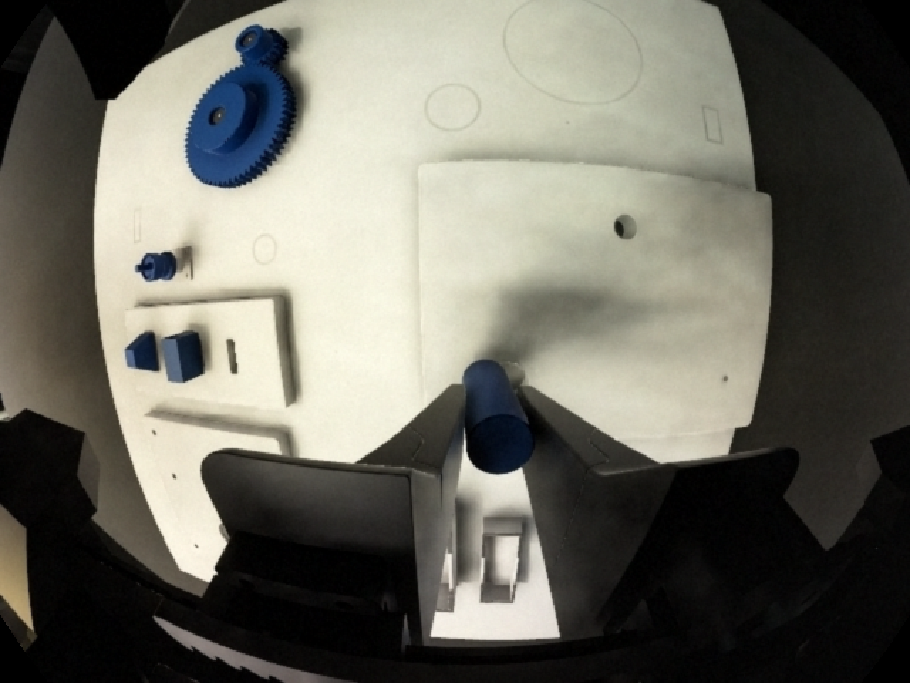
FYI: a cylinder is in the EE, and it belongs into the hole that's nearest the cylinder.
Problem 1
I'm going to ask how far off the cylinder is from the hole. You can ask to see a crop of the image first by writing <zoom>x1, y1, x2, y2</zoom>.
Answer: <zoom>410, 310, 560, 460</zoom>
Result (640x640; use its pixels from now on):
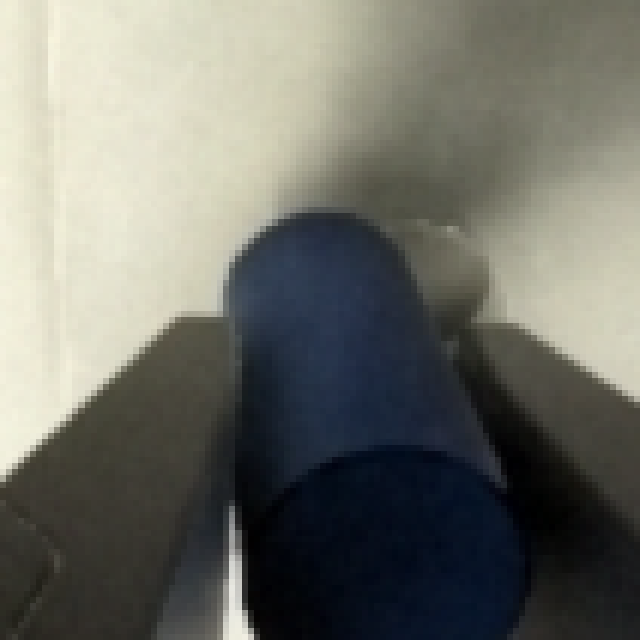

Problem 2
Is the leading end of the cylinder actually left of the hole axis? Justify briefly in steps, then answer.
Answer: Leading end at (318, 303), hole at (411, 316)
Gap along the axis ≈ 3.2 mm
Pushed straight in, it lands at (319, 291)
Its miss has a component of 90.1 px left
Scale that way ≈ 11.5 px/mm
Offset = 90.1 / 11.5 = 7.8 mm
Final answer: Yes

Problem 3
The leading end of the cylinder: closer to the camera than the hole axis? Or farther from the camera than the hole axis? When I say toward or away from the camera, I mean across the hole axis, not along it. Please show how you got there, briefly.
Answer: Leading end at (318, 303), hole at (411, 316)
Gap along the axis ≈ 3.2 mm
Pushed straight in, it lands at (319, 291)
Its miss has a component of 31.6 px closer to the camera
Scale that way ≈ 11.02 px/mm
Offset = 31.6 / 11.02 = 2.9 mm
Final answer: Closer

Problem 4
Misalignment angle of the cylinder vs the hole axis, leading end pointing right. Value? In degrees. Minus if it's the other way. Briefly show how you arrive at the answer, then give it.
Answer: Leading end at (318, 303)
30 mm back along its center line: (354, 447)
If it were straight, that would be at (314, 445)
The difference has a component of 39.7 px right
At about 15.05 px/mm, that's 39.7 / 15.05 = 2.6 mm
Its back end leans asin(2.6 / 30) = 5° that way, so its leading end points left
Final answer: -5
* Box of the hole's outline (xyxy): [314, 223, 506, 406]
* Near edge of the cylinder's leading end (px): (311, 209)
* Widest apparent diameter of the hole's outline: 192 px
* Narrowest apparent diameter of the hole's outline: 181 px
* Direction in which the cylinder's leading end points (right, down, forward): [0.00, -0.21, 0.98]
